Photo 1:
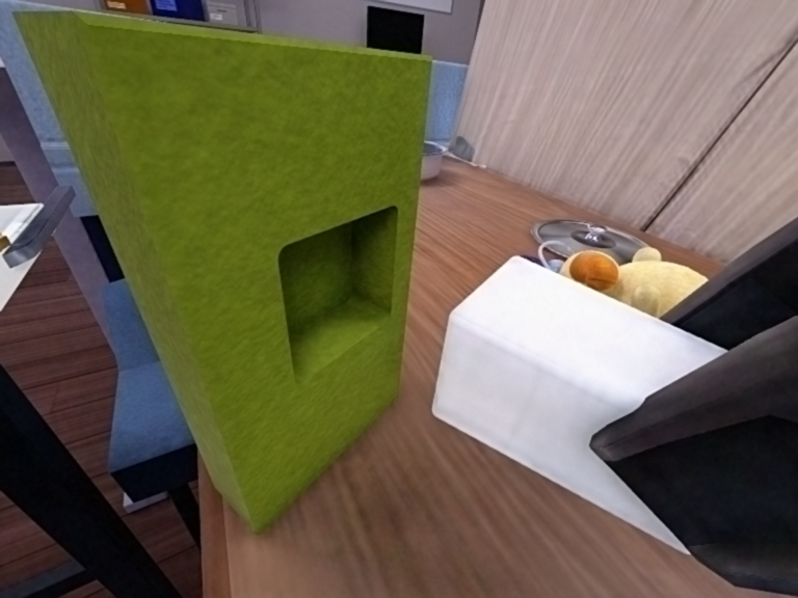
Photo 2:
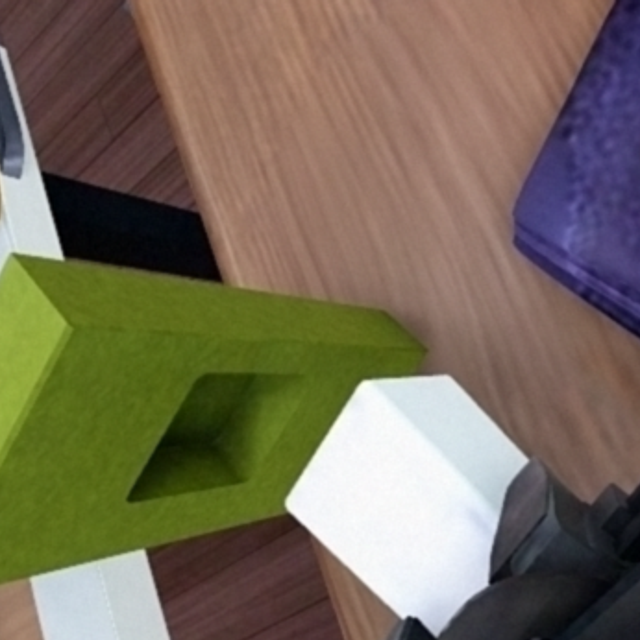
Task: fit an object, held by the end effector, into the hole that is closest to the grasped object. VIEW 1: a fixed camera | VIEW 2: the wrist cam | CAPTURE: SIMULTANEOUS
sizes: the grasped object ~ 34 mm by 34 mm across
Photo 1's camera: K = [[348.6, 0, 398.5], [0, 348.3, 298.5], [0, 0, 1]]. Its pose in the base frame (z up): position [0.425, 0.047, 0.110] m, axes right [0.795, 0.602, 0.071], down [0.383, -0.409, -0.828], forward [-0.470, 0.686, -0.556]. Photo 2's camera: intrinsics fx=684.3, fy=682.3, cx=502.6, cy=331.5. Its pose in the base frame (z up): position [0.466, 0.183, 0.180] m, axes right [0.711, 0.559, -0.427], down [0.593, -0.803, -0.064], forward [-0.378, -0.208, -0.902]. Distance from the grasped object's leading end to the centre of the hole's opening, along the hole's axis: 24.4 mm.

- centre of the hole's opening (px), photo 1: (348, 293)
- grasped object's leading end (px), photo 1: (471, 332)
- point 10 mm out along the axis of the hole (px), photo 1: (381, 310)
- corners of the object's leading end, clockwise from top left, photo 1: (446, 310), (514, 251), (487, 345), (428, 415)
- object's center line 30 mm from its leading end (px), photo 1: (594, 393)
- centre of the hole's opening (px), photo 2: (228, 434)
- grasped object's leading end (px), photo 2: (369, 433)
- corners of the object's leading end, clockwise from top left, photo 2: (360, 376), (448, 371), (377, 477), (277, 505)
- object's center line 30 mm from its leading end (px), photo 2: (463, 528)
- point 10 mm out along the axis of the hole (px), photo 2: (253, 463)
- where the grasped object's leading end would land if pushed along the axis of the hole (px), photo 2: (303, 366)
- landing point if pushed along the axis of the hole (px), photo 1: (396, 296)

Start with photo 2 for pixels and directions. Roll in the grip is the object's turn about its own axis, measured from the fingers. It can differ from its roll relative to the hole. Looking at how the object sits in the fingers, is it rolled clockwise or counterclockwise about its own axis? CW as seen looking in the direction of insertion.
counterclockwise

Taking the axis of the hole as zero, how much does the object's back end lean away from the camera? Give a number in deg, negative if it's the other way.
1.0

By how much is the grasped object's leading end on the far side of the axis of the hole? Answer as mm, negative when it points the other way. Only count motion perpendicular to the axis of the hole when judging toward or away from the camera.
-1.7

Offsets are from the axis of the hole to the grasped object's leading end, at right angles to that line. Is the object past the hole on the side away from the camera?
No

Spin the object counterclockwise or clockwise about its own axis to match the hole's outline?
clockwise

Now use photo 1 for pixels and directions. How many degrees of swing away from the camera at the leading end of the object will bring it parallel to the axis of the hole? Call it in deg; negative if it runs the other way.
0.3
